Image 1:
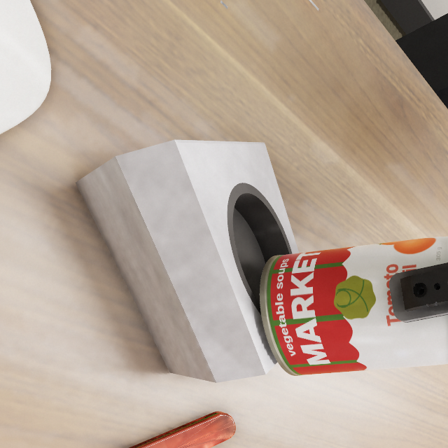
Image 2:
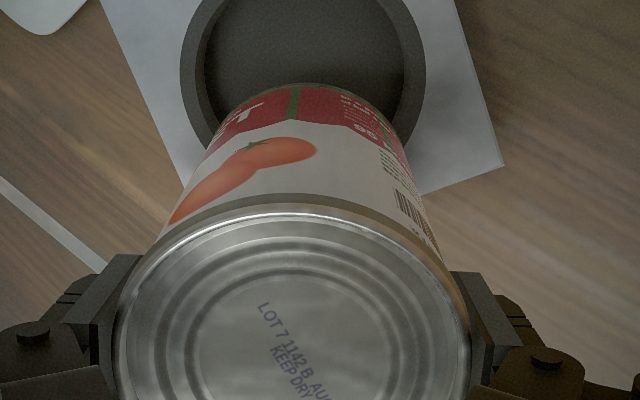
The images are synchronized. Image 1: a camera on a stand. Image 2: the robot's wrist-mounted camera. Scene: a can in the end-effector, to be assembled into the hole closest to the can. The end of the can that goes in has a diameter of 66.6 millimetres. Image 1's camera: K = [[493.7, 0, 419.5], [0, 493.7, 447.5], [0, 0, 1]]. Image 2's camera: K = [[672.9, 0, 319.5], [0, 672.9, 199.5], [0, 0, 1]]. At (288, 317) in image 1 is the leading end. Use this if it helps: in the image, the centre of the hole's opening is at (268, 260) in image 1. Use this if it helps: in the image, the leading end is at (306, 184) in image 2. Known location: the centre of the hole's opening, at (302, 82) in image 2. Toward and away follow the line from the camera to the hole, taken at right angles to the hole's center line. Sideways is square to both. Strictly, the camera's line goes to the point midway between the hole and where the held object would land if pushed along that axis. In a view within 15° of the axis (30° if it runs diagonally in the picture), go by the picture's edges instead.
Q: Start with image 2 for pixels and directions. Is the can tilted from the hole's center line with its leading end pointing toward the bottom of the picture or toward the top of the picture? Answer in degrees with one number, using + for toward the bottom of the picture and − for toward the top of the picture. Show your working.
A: Leading end at (306, 184)
50 mm back along its center line: (301, 252)
If it were straight, that would be at (301, 236)
The difference has a component of 15.7 px toward the bottom of the picture
At about 3.72 px/mm, that's 15.7 / 3.72 = 4.2 mm
Its tail end leans asin(4.2 / 50) = 5° that way, so its leading end points toward the top of the picture
Final answer: -5
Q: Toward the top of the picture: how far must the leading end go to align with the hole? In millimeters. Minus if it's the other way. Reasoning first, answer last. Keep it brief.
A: Leading end at (306, 184), hole at (302, 82)
Gap along the axis ≈ 4.9 mm
Pushed straight in, it lands at (306, 180)
Its miss has a component of 98.9 px toward the bottom of the picture
Scale that way ≈ 3.05 px/mm
Offset = 98.9 / 3.05 = 32.4 mm
Final answer: 32.4
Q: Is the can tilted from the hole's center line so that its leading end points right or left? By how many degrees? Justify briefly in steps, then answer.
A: Leading end at (306, 184)
50 mm back along its center line: (301, 252)
If it were straight, that would be at (301, 236)
The difference has a component of 0.7 px left
At about 3.95 px/mm, that's 0.7 / 3.95 = 0.2 mm
Its tail end leans asin(0.2 / 50) = 0° that way
Final answer: 0 deg
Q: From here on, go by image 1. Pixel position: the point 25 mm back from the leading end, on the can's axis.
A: (329, 313)
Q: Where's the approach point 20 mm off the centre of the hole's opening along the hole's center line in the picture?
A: (301, 253)
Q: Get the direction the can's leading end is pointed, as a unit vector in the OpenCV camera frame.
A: [-0.98, 0.04, 0.18]
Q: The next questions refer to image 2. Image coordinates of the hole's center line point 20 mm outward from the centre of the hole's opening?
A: (300, 90)
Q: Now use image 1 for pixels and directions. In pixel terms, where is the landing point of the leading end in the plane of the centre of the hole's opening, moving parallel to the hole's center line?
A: (280, 318)
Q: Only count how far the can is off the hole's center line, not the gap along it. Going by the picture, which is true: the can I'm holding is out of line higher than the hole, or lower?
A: lower
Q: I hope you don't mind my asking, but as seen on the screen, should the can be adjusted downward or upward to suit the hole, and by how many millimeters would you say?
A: Upward, 31.9 mm
